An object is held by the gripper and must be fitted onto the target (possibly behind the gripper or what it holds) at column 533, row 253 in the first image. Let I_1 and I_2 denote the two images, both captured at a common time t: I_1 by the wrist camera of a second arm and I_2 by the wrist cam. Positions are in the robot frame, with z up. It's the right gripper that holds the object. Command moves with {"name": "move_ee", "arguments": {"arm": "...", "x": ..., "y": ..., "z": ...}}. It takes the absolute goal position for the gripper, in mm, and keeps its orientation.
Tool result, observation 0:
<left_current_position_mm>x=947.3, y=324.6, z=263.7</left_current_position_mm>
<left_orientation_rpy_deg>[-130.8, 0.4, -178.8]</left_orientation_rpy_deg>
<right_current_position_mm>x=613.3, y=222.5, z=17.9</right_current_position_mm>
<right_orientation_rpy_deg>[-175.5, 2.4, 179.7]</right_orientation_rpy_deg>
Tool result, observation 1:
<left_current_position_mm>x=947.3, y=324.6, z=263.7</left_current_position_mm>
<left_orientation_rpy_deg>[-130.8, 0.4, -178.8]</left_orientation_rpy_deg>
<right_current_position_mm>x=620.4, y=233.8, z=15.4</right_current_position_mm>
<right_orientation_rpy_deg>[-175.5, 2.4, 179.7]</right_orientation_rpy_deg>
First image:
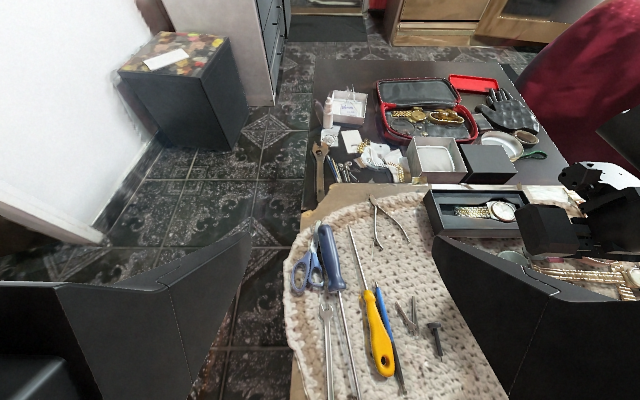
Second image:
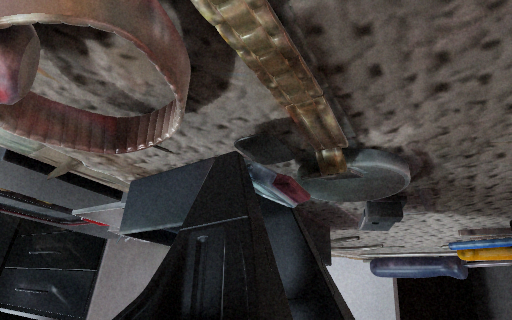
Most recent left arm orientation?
[-130.8, 0.4, -178.8]
